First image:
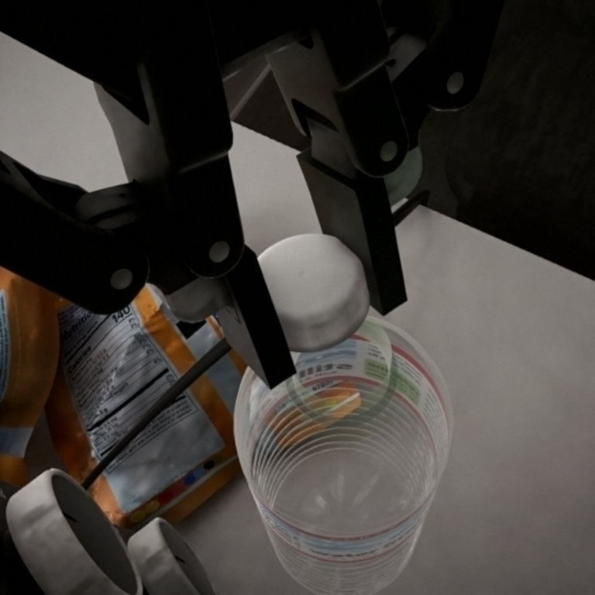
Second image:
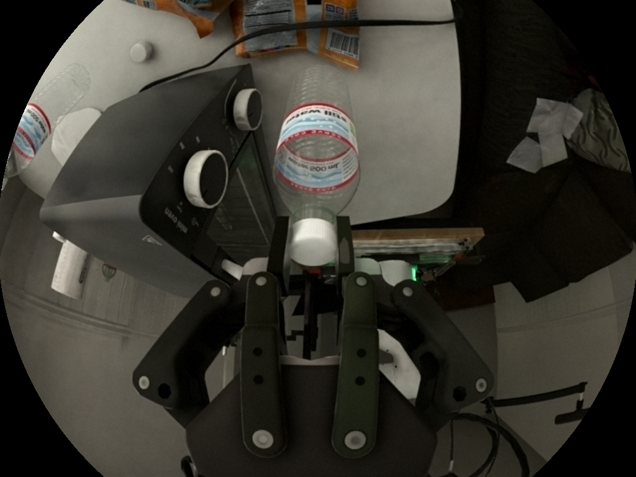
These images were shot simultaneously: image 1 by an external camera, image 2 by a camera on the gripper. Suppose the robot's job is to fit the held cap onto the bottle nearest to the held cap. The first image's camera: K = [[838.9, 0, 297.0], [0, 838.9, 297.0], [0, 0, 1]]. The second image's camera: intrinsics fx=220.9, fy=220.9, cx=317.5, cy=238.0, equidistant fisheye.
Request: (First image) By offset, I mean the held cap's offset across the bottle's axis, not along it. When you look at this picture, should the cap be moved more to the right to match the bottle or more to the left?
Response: right
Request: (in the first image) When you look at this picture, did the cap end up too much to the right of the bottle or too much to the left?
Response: left
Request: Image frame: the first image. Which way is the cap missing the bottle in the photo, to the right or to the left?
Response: It's missing it to the left.
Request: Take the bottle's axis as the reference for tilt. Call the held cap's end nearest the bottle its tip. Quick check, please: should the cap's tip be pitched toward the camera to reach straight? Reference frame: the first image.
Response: No
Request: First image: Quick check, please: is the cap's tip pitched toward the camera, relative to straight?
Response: Yes
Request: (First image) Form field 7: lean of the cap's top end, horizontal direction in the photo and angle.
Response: Left, 7°
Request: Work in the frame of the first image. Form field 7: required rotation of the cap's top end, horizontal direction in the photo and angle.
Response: Right, 7°
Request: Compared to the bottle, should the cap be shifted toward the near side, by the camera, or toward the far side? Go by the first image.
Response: Toward the near side, 9.8 mm.
